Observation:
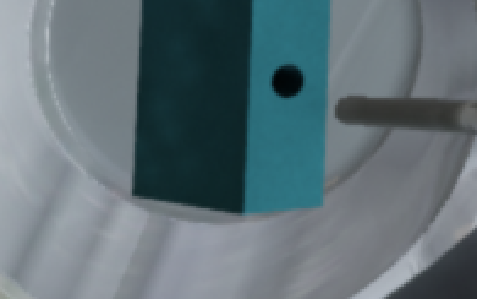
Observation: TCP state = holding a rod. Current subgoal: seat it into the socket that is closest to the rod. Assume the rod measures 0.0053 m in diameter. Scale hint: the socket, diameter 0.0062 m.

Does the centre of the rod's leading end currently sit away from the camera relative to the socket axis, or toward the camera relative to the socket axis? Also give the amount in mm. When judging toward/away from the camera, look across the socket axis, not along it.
away, 12 mm
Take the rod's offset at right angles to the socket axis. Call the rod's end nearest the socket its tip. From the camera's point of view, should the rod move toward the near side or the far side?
Toward the near side.
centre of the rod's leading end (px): (345, 110)
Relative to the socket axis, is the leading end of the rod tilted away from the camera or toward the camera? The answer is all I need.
away
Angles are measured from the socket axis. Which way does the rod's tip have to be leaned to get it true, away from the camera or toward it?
Toward
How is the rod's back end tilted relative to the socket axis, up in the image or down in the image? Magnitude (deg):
0°
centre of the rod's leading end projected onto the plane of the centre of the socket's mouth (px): (342, 110)
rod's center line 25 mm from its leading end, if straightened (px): (416, 114)
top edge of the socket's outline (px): (289, 64)
